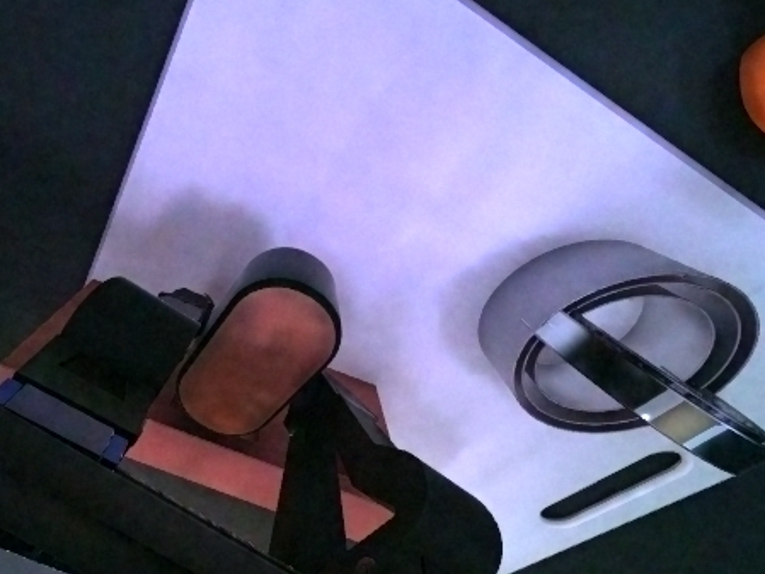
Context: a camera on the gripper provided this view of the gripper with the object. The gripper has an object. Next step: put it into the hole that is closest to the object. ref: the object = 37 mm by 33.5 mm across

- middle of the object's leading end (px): (210, 398)
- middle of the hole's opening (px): (220, 396)
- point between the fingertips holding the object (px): (252, 339)
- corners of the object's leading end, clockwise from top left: (204, 364), (233, 383), (217, 438), (182, 416)
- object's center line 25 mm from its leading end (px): (243, 359)
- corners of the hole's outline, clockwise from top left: (189, 357), (264, 385), (258, 443), (168, 410)
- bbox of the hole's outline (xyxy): [168, 357, 264, 443]
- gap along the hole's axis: 6.7 mm
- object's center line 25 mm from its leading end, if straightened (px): (230, 353)
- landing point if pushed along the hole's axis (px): (205, 408)
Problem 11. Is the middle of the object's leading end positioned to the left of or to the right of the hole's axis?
left
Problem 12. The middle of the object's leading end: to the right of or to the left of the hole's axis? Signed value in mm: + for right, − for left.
-3.8
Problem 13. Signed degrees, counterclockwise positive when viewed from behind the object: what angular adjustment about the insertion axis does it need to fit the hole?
+3
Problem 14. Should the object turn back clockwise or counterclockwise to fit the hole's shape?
counterclockwise
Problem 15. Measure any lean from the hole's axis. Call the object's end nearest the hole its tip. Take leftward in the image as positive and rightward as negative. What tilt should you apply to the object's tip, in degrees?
-12°
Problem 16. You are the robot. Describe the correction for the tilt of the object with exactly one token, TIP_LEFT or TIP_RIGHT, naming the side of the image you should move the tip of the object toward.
TIP_RIGHT
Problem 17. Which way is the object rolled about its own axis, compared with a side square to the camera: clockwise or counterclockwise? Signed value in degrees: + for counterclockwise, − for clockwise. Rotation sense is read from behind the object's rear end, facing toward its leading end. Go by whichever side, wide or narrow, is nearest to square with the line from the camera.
14
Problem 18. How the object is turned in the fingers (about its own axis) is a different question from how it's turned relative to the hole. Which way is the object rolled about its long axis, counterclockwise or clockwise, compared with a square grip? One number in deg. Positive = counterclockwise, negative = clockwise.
-1
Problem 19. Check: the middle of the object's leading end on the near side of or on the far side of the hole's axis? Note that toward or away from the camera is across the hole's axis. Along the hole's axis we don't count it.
near side
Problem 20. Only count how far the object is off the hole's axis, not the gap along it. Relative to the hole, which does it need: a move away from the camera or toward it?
away
